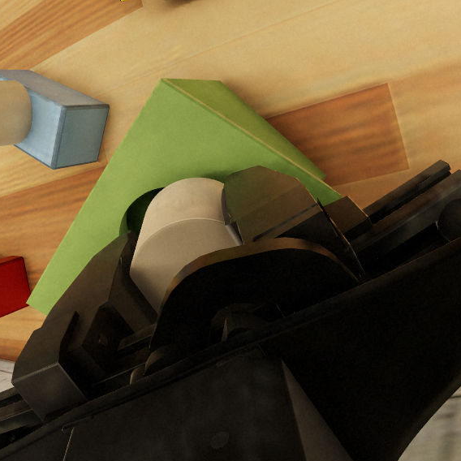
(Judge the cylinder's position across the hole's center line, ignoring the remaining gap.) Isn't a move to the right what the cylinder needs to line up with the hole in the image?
No
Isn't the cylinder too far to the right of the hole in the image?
Yes
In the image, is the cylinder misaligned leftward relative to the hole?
No
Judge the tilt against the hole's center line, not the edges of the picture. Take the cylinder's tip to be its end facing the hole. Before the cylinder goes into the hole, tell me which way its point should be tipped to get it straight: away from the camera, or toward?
Away
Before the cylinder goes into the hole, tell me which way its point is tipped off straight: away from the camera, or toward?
Toward
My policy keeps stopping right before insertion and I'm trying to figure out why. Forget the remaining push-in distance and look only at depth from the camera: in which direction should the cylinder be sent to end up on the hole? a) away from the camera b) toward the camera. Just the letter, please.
a
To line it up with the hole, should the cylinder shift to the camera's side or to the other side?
the other side
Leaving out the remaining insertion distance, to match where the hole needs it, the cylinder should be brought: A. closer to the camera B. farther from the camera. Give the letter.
B
